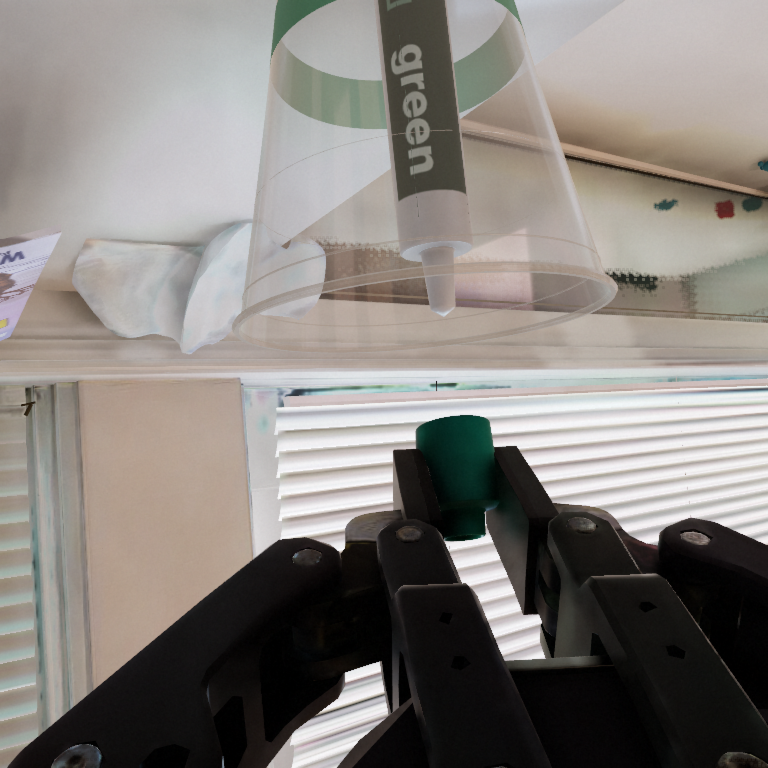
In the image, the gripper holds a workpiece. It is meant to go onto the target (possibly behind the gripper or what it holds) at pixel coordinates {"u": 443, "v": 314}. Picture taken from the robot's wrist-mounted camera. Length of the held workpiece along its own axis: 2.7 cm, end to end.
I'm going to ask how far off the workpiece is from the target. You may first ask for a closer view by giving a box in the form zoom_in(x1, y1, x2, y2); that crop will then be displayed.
zoom_in(280, 230, 630, 580)
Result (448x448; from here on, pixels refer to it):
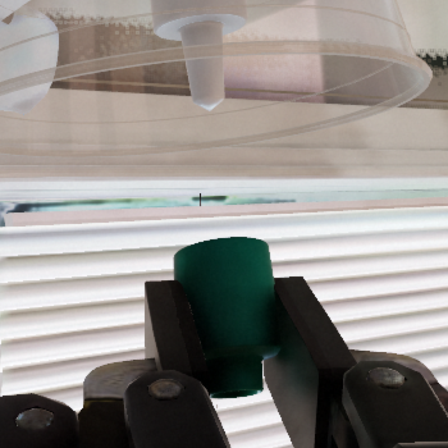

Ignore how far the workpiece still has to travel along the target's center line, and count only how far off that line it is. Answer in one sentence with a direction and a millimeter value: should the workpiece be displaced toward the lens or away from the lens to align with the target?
It should be displaced 5 mm toward the lens.

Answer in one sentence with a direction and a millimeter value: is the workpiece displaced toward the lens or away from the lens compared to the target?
It is displaced 5 mm away from the lens.

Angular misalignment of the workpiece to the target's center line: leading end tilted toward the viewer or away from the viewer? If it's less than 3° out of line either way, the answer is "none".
away

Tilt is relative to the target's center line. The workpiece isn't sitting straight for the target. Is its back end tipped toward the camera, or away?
Toward
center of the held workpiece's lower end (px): (220, 249)
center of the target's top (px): (209, 108)
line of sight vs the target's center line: 79°
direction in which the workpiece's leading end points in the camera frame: [-0.06, -0.93, 0.36]
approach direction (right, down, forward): [-0.09, -0.99, 0.10]
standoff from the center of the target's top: 26 mm
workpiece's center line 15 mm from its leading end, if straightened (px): (228, 329)
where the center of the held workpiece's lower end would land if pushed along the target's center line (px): (206, 113)
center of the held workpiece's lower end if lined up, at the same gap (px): (223, 248)
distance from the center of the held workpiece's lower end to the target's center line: 5 mm
